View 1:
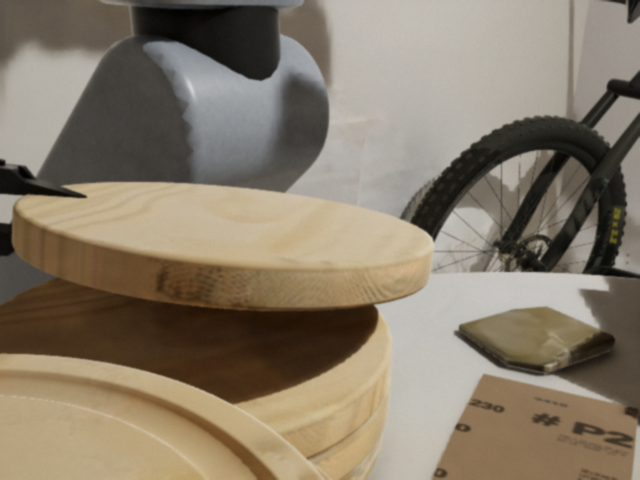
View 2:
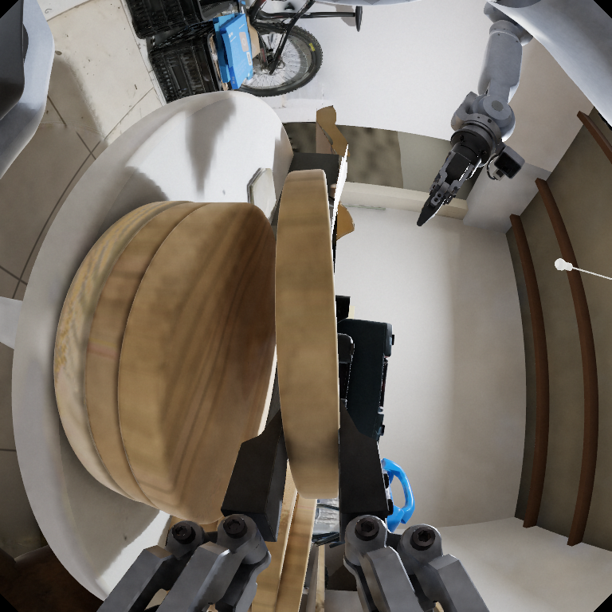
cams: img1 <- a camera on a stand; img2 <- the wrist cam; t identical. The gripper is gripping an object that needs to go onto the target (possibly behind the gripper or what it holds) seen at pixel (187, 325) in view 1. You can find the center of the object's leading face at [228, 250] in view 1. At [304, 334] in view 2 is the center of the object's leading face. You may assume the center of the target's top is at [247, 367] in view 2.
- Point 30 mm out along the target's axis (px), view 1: [185, 269]
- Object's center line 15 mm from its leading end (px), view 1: [231, 222]
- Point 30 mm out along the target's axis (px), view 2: [293, 374]
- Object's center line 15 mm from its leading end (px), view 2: [327, 333]
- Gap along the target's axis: 33.2 mm
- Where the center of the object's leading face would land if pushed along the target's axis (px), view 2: [255, 328]
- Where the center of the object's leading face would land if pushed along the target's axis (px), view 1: [228, 310]

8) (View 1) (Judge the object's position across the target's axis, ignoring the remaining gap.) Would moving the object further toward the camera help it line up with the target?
Yes

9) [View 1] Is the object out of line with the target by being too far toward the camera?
No

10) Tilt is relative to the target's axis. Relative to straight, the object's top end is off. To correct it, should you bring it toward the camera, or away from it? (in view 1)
toward

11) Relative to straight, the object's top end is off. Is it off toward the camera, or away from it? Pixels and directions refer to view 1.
away

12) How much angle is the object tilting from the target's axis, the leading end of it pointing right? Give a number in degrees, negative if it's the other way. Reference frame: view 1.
-5
